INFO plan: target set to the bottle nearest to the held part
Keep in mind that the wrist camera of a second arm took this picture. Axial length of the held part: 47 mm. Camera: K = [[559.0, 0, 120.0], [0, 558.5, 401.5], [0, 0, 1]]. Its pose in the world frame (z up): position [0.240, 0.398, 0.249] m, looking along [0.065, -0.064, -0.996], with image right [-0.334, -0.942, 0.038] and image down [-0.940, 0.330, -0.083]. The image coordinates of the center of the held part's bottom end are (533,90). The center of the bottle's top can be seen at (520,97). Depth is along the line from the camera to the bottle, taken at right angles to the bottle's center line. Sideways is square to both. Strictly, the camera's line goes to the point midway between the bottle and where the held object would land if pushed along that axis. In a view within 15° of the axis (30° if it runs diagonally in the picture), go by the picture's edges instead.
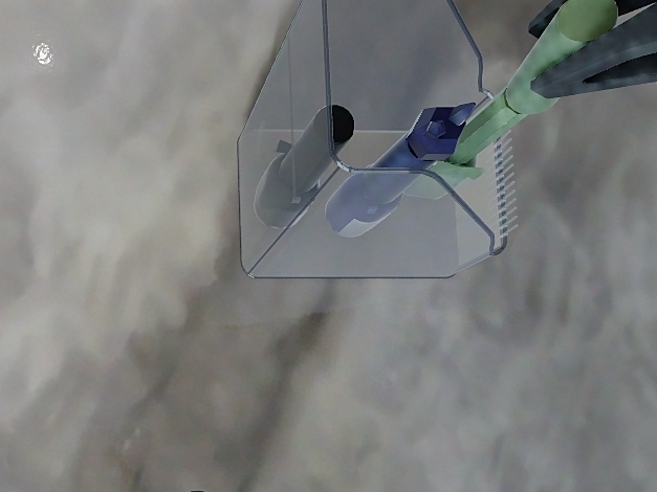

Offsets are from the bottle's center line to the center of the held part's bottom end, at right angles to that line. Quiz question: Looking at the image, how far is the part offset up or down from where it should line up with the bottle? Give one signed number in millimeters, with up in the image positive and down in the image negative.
-1.3 mm
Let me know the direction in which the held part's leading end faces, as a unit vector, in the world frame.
[-0.05, -0.34, -0.94]
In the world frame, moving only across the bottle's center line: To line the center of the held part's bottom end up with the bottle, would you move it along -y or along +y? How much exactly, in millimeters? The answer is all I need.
-y, 0.4 mm
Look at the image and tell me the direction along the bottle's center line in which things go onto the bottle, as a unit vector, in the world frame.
[0.00, 0.00, -1.00]
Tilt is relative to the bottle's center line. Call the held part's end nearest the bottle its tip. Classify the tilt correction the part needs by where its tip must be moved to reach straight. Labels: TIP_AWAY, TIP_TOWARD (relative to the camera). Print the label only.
TIP_TOWARD
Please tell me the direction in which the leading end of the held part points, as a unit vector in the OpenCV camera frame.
[0.31, 0.01, 0.95]
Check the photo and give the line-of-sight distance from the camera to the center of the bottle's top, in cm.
33.0 cm
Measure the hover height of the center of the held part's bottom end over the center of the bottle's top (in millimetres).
7.0 mm
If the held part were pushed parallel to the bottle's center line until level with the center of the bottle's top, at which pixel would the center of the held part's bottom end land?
(521,100)
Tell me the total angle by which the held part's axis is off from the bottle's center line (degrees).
20°
